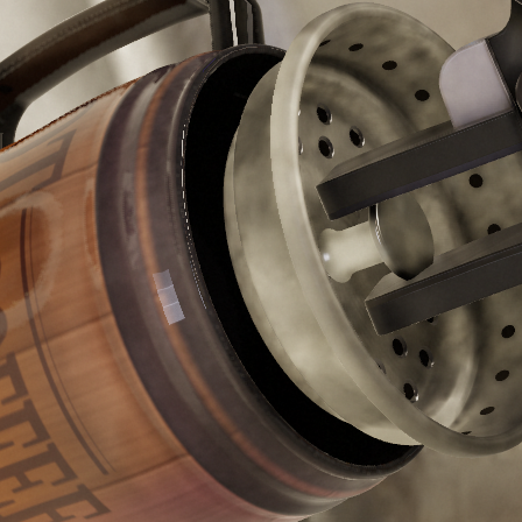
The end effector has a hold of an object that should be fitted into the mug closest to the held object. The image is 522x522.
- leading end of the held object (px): (333,257)
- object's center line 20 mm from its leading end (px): (422,225)
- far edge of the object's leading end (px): (415,224)
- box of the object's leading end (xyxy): [217, 95, 434, 427]
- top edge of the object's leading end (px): (271,95)
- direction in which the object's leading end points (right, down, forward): [-0.76, 0.32, 0.56]
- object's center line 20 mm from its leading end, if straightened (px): (424,221)
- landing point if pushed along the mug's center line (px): (313,265)
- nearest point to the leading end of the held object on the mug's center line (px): (345,244)

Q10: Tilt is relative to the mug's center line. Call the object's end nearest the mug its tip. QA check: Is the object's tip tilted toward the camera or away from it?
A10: The tip is tilted 3.9° away from the camera.

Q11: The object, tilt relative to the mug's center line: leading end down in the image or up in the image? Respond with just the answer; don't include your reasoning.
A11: up

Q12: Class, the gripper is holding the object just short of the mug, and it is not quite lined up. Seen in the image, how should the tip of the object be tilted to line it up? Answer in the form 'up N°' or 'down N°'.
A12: down 1.5°

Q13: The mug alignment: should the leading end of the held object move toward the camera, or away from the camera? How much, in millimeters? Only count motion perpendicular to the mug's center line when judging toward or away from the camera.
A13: away, 6.1 mm

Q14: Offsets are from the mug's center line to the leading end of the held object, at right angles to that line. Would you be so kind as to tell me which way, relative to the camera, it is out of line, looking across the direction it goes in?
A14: Toward the camera

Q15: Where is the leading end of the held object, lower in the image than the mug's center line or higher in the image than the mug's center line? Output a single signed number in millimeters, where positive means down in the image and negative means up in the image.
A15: 1.5
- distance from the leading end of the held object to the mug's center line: 6.3 mm
